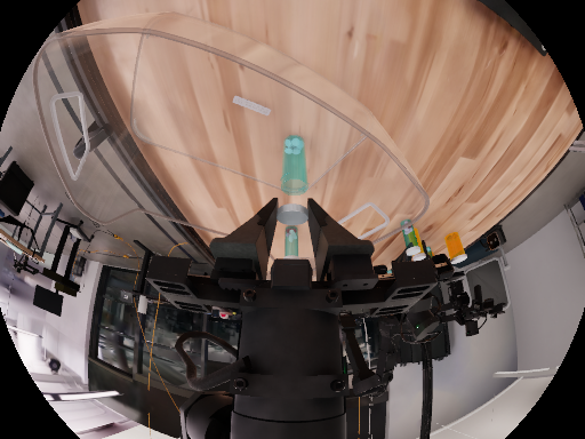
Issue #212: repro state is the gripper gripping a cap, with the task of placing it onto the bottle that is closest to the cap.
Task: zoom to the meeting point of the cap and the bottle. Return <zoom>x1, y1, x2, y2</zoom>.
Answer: <zoom>230, 150, 350, 270</zoom>
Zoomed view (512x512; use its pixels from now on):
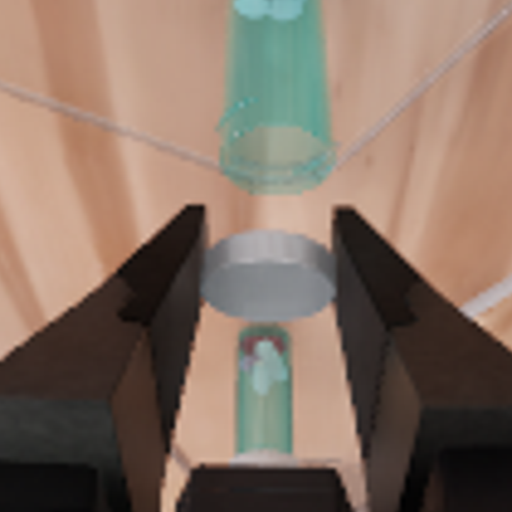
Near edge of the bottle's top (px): (277, 122)
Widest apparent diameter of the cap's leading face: 134 px
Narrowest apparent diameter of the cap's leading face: 66 px

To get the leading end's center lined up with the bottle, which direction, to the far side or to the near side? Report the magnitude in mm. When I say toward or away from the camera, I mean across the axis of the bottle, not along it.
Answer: 11 mm to the near side

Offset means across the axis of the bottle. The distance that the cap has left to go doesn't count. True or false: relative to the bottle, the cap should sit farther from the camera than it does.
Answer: False
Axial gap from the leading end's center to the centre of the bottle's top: 16 mm
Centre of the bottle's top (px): (277, 161)
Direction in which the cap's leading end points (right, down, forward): [0.01, -0.89, 0.46]
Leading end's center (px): (268, 264)
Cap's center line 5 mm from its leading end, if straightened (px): (269, 285)
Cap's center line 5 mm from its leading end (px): (268, 286)
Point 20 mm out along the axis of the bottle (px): (278, 246)
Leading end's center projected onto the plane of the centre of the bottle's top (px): (268, 197)
